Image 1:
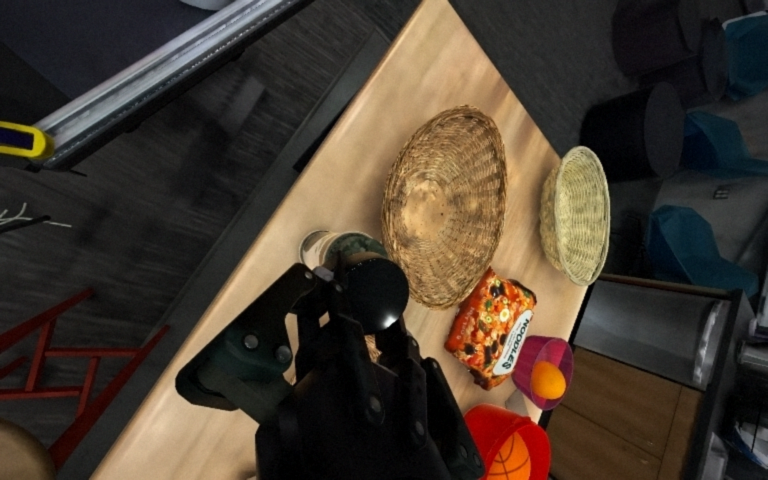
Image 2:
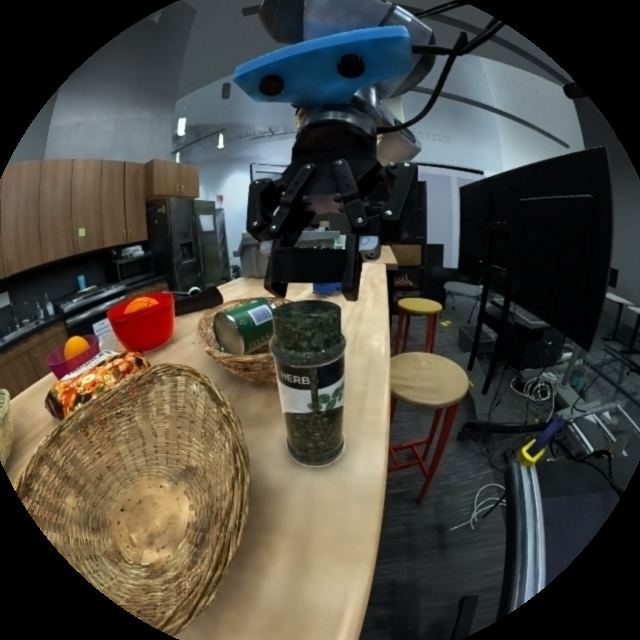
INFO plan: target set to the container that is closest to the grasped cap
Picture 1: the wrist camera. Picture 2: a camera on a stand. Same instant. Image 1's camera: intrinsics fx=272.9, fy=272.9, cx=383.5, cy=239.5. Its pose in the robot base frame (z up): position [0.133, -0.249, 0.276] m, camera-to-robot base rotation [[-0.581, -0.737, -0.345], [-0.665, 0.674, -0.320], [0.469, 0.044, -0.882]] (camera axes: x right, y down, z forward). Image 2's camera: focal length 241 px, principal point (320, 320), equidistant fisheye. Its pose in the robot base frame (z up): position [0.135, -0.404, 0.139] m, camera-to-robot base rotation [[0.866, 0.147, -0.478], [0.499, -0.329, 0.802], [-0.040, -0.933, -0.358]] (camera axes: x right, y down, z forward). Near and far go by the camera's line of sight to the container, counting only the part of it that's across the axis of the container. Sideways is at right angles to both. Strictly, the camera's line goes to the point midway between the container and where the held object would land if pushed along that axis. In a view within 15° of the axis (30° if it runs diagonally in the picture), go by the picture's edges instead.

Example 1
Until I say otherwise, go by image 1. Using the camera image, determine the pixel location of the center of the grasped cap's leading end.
(364, 287)
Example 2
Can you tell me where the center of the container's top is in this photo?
(364, 265)
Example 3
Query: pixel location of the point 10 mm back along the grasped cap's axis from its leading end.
(368, 292)
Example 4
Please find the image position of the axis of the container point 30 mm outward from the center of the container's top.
(383, 271)
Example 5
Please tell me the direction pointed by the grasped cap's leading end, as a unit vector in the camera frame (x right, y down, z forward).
[-0.38, -0.17, 0.91]
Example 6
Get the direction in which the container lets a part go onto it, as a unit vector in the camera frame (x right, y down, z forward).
[-0.47, -0.04, 0.88]
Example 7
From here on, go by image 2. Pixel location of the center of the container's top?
(306, 309)
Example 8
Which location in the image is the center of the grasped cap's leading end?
(309, 280)
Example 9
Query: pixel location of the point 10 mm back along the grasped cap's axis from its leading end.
(310, 264)
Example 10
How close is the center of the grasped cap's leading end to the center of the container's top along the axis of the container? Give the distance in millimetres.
15 mm
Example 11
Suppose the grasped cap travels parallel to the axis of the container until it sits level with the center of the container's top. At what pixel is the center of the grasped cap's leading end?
(311, 302)
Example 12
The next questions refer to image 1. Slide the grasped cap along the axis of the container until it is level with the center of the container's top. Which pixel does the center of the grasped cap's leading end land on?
(355, 283)
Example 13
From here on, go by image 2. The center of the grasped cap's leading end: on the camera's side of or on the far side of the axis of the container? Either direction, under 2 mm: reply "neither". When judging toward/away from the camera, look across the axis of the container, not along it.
far side
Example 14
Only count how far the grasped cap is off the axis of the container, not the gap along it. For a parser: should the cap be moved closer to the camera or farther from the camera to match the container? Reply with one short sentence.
It should be moved closer to the camera.
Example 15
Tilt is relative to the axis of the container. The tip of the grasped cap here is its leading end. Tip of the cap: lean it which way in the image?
Right
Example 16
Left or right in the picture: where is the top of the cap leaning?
Right
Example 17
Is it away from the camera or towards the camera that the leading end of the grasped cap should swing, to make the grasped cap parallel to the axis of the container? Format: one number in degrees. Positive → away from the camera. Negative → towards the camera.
+8
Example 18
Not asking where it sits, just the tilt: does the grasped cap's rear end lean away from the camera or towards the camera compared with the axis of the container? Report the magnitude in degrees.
8° away
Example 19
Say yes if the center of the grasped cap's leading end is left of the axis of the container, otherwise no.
no
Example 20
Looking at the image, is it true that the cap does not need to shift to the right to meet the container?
Yes
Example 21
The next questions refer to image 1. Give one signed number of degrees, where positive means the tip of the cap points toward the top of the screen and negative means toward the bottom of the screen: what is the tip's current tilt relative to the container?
9
